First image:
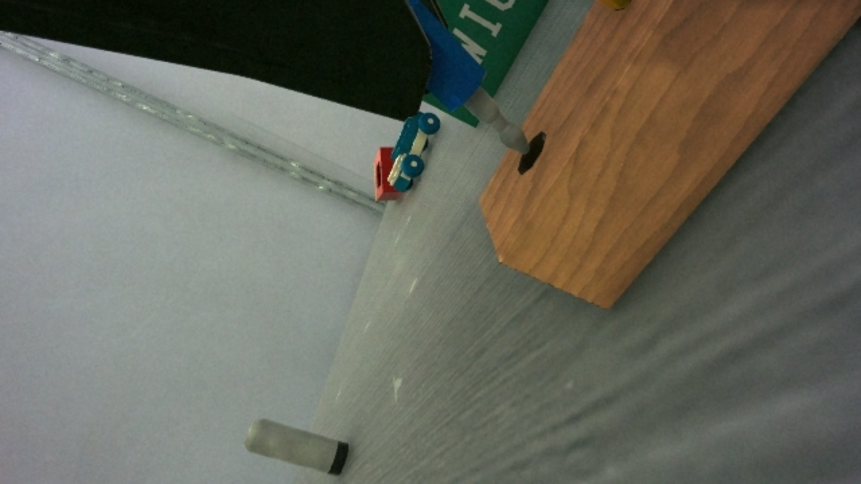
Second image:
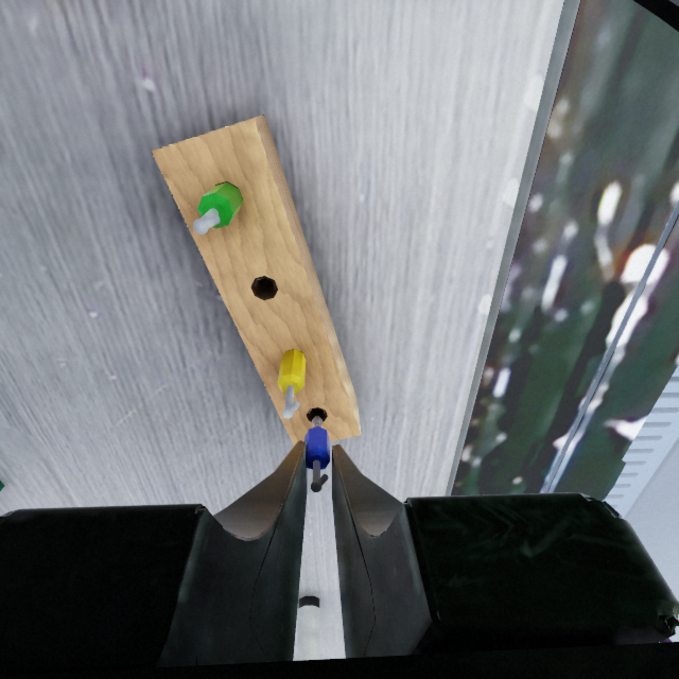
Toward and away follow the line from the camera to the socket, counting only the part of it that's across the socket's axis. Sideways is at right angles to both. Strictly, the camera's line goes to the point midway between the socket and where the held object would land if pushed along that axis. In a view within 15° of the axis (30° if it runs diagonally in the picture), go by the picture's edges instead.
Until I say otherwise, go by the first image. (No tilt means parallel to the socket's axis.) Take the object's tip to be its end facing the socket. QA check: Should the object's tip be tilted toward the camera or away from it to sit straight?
The tip should be tilted 7° toward the camera.

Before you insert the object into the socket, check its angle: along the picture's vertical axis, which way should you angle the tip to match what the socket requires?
Up

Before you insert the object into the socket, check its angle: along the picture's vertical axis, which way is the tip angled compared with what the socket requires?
Down

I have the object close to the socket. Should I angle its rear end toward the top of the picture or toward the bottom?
Bottom
